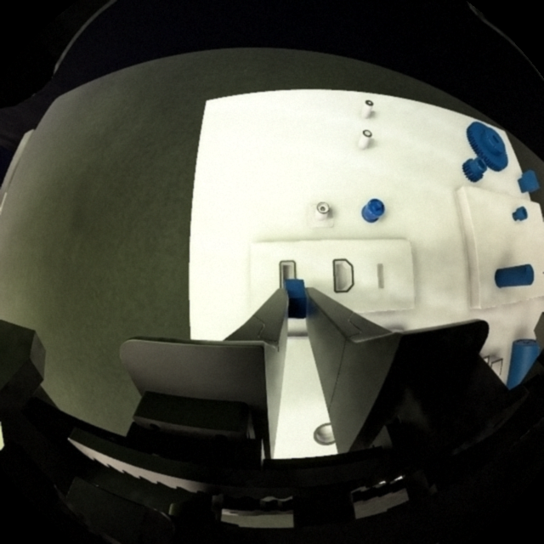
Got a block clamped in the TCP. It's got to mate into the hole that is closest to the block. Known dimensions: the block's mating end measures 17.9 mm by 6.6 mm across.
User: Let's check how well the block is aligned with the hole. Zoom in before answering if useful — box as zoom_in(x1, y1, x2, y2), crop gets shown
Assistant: zoom_in(230, 210, 350, 330)
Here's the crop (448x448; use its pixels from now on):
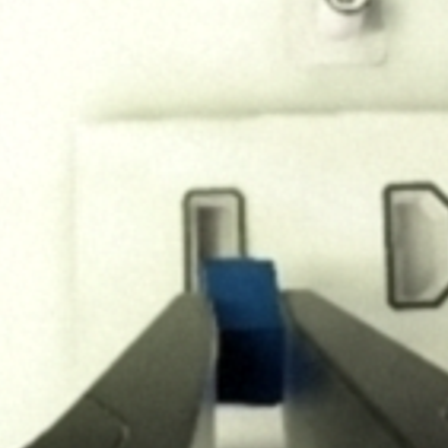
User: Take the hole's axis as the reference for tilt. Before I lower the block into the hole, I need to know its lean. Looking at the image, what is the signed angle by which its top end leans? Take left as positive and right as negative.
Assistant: -4°
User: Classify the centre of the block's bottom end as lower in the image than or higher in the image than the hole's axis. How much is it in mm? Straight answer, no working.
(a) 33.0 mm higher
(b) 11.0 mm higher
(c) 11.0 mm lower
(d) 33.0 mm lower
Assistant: c
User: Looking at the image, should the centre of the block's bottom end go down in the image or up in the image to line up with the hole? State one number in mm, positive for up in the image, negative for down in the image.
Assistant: +11.0
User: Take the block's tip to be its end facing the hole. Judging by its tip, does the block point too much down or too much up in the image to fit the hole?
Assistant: up
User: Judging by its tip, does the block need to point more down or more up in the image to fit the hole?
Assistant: down
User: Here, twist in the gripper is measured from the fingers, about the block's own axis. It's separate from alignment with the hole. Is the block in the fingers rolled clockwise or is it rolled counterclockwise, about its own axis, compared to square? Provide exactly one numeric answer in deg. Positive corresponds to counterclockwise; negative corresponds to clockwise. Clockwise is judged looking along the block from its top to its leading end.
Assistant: 0
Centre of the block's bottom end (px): (232, 316)
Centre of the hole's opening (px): (215, 253)
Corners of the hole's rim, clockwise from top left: (192, 199), (234, 197), (238, 308), (195, 309)
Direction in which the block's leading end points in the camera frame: [0.02, -0.14, 0.99]
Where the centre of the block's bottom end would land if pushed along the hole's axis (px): (233, 316)
